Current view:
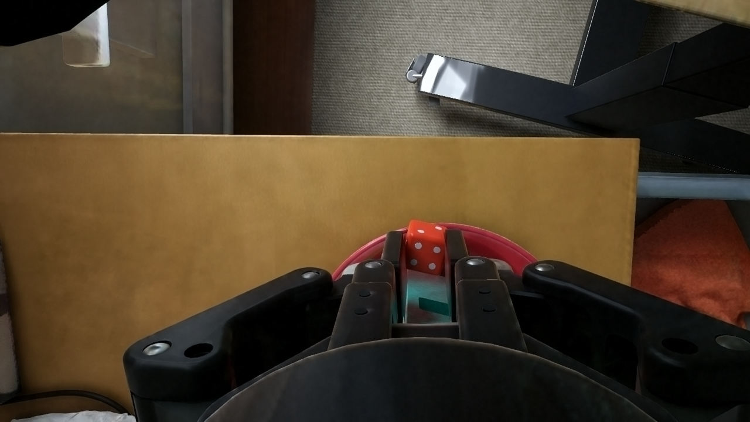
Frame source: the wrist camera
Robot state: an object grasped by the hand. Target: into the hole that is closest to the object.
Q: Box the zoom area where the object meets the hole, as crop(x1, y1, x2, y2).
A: crop(340, 190, 500, 350)
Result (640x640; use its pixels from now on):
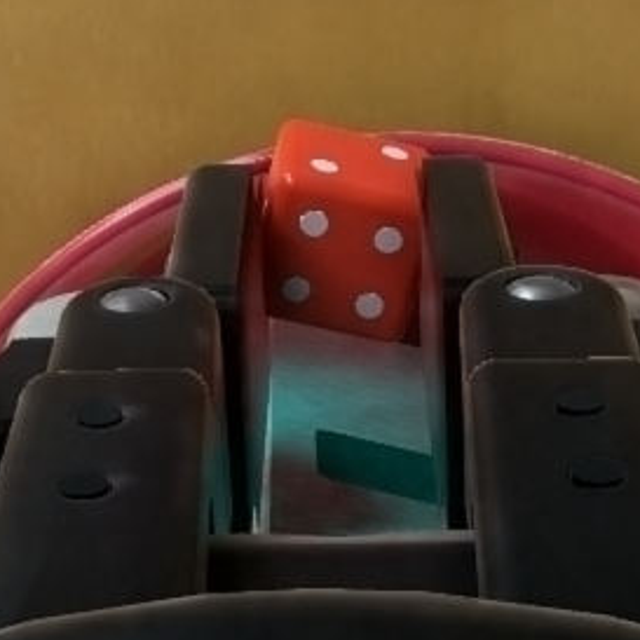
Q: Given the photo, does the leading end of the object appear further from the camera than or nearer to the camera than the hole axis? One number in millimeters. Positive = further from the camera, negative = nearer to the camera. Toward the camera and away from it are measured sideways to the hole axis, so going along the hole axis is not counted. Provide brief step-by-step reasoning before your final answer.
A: Leading end at (322, 298), hole at (399, 470)
Gap along the axis ≈ 15.7 mm
Pushed straight in, it lands at (285, 449)
Its miss has a component of 9.2 px nearer to the camera
Scale that way ≈ 2.76 px/mm
Offset = 9.2 / 2.76 = 3.3 mm
So: -3.3
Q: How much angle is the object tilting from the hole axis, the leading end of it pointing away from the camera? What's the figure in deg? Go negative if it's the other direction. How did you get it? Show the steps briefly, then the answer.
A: If it were straight, the object would be seen about 79° from end-on
It's seen about 63° from end-on
Its back end leans 79 - 63 = 16° nearer to the camera, so its leading end points further from the camera
So: +16
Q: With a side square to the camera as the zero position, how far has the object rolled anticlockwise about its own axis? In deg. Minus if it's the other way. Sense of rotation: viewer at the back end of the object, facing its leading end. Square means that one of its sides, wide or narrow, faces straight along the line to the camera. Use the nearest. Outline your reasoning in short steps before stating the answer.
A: Across its leading end, its midline runs from (246, 280) to (397, 315)
Square to the camera, that would run from (247, 276) to (397, 319)
So it's rolled about 7° anticlockwise
So: +7
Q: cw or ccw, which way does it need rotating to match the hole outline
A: cw
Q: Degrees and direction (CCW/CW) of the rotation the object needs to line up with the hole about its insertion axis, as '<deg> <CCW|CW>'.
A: 3 CW
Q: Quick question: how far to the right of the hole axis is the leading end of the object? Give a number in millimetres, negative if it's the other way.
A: -11.4
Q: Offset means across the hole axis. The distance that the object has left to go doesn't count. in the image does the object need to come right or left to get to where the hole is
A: right
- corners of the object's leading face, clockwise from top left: (249, 246), (394, 279), (400, 353), (243, 317)
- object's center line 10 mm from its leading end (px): (346, 208)
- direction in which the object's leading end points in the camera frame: [-0.20, 0.91, 0.37]
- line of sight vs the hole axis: 74°
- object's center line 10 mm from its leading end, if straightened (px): (345, 199)
